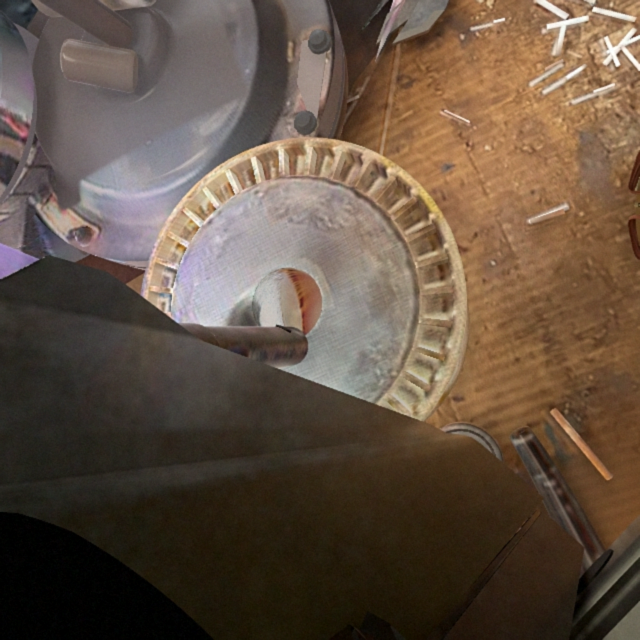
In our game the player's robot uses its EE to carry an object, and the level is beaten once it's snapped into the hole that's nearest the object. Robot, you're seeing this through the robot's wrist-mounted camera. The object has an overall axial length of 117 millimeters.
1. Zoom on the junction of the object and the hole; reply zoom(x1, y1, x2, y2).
zoom(140, 190, 410, 460)
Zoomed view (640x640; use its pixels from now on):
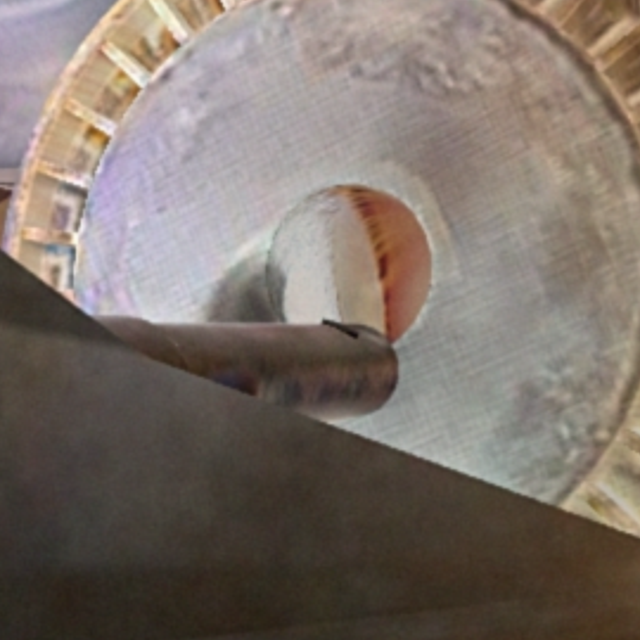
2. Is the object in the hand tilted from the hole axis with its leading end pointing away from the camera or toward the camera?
Away
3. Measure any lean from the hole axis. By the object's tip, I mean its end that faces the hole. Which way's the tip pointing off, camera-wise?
Away from the camera.
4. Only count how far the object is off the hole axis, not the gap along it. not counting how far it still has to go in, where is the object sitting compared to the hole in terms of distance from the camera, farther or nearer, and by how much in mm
nearer, 6.5 mm
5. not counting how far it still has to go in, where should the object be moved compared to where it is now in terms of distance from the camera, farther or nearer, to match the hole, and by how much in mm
farther, 6.5 mm
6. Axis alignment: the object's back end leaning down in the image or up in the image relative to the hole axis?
Down
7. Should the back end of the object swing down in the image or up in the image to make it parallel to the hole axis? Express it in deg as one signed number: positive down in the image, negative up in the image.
-5
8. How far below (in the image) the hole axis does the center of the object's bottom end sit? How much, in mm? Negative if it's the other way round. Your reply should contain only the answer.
14.3
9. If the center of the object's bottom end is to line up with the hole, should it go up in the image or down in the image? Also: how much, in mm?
Up, 14.3 mm
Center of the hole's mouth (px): (347, 270)
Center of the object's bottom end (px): (355, 369)
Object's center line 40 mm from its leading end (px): (244, 381)
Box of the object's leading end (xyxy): [312, 323, 399, 416]
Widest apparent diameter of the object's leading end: 93 px
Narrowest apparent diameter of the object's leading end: 87 px
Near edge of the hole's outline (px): (429, 290)
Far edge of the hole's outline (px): (268, 251)
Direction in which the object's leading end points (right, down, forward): [0.28, 0.01, 0.96]
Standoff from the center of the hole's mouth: 2.9 mm
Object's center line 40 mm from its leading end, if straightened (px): (240, 352)
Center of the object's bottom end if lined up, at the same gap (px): (340, 268)
